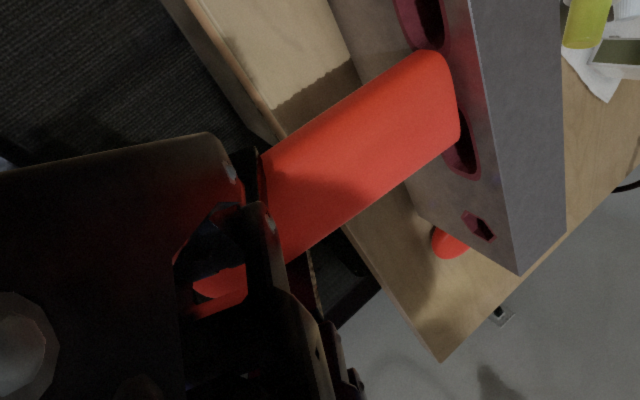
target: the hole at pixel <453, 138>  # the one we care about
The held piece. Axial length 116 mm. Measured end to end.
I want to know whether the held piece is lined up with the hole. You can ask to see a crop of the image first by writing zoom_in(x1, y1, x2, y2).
zoom_in(170, 0, 540, 370)
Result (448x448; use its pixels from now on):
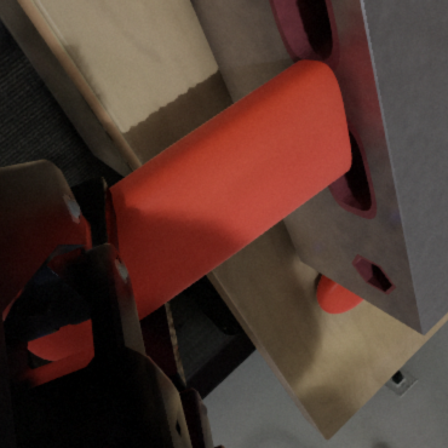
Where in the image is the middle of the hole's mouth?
(343, 167)
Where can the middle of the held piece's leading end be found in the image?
(324, 118)
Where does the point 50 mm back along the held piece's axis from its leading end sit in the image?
(202, 203)
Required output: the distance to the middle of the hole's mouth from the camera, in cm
16.9 cm
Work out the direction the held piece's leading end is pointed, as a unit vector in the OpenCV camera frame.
[0.81, -0.57, 0.16]
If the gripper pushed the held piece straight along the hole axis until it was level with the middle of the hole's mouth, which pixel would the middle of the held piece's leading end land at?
(334, 111)
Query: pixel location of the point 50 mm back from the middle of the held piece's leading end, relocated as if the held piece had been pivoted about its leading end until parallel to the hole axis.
(209, 214)
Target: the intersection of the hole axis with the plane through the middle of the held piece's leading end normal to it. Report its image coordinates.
(334, 175)
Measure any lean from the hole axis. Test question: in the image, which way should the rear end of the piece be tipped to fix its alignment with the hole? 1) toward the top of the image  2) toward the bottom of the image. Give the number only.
2
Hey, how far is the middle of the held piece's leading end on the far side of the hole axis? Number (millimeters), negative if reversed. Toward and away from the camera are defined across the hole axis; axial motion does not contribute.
-18
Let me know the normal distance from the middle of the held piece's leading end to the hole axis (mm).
25 mm
